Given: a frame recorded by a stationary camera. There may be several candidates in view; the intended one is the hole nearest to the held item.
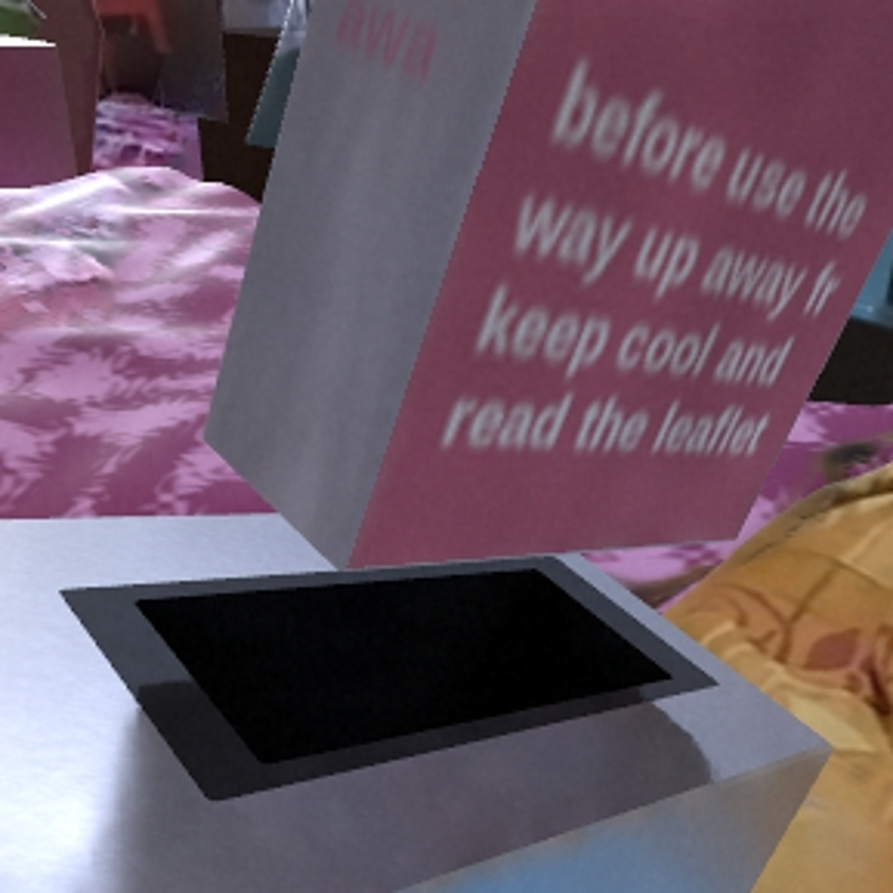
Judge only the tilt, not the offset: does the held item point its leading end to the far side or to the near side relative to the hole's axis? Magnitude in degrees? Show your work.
If it were straight, the held item would be seen about 70° from end-on
It's seen about 70° from end-on
Its back end leans 70 - 70 = 0°
So: 0°
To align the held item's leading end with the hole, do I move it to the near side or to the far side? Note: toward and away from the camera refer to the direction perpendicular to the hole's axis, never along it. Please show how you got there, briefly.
Leading end at [499, 497], hole at [432, 643]
Gap along the axis ≈ 16.8 mm
Pushed straight in, it lands at [437, 660]
Its miss has a component of 14.6 px to the near side
Scale that way ≈ 5.27 px/mm
Offset = 14.6 / 5.27 = 2.8 mm
So: far side
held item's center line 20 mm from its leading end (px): [589, 268]
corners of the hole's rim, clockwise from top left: [131, 600], [536, 568], [674, 678], [262, 765]
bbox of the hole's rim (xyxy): [131, 568, 674, 765]
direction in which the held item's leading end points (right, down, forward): [-0.33, 0.85, 0.40]
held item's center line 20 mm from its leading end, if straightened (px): [587, 267]
